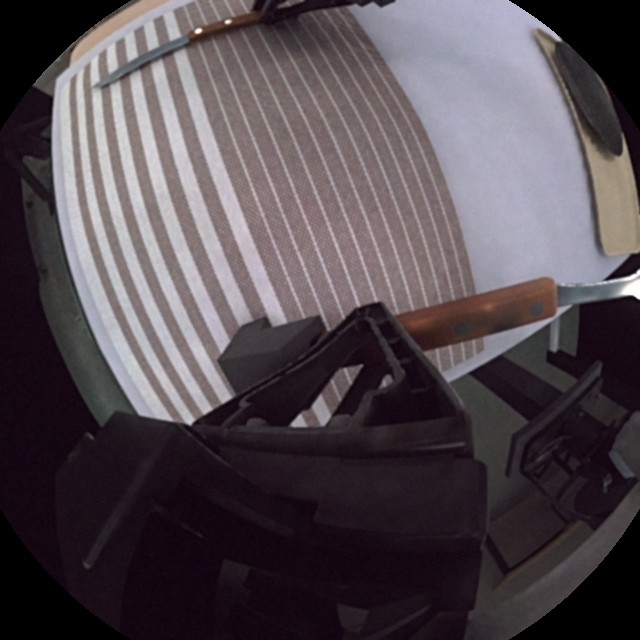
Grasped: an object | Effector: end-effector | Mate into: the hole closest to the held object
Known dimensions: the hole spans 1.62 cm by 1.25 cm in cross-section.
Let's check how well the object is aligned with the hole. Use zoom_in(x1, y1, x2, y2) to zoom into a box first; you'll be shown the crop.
zoom_in(250, 250, 430, 430)
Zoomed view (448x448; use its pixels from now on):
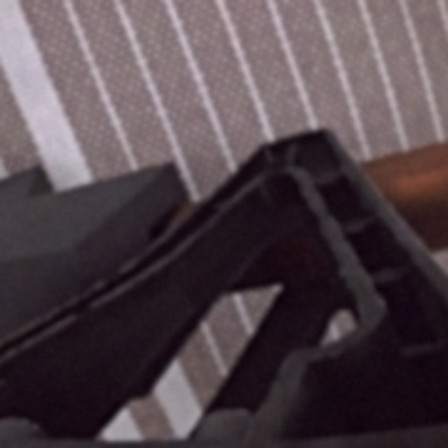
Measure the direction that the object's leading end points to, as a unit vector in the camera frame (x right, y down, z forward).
[-0.81, 0.22, 0.54]
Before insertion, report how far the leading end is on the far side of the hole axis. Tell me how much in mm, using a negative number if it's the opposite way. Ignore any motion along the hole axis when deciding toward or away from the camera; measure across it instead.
-1.7
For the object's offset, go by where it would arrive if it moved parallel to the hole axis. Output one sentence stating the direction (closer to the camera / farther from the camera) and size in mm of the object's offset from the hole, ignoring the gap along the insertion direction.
The object is 1.7 mm closer to the camera.
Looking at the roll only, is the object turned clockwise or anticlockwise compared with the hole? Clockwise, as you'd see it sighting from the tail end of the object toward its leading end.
Anticlockwise
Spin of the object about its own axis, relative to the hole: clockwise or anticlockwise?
Anticlockwise
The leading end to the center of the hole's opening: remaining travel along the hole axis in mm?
2.6 mm
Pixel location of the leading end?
[186, 252]
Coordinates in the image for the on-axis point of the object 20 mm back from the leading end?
[287, 233]
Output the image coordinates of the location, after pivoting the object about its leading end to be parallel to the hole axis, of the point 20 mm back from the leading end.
[288, 235]
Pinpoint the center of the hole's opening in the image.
[179, 254]
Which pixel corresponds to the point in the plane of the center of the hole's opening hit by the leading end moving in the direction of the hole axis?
[174, 254]
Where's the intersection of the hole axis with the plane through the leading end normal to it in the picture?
[191, 252]
